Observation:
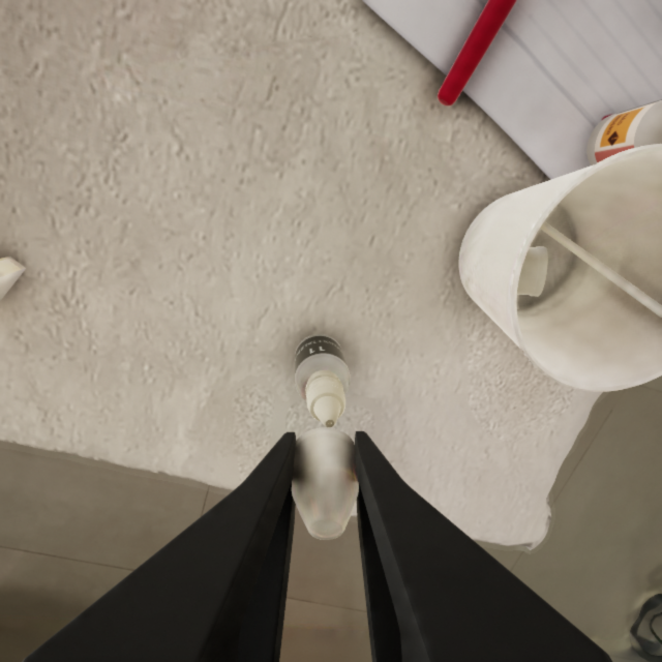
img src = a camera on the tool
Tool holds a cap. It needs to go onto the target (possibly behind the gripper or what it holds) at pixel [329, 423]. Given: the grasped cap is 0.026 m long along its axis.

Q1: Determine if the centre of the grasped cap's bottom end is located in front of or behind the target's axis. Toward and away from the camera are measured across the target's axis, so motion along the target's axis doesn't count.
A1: behind
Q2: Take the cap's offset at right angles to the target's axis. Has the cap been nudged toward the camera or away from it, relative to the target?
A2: Away from it
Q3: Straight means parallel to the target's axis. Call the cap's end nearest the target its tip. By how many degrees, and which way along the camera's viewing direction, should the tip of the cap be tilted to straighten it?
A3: 10° away from the camera
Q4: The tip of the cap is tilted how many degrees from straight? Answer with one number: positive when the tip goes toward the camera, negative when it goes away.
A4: +10°
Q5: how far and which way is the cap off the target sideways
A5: 2.6 mm left
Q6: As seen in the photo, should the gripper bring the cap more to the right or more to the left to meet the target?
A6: It should bring it more to the right.
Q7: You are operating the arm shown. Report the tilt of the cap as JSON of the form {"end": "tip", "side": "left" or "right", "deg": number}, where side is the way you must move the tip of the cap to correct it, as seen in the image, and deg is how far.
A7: {"end": "tip", "side": "left", "deg": 2}
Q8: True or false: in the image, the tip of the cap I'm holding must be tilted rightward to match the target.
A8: False
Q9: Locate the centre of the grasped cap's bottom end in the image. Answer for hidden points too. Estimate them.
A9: (324, 450)
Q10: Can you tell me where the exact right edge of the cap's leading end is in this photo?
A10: (355, 447)
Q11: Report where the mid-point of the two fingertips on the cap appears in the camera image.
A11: (325, 447)
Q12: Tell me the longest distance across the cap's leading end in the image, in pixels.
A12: 63
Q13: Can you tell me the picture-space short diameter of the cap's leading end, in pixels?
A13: 45
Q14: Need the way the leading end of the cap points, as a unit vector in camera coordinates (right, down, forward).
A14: [-0.04, -0.48, 0.88]
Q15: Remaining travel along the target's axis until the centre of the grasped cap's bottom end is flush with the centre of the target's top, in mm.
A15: 3.8 mm
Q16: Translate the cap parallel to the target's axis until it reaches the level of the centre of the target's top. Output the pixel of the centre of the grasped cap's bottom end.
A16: (323, 442)
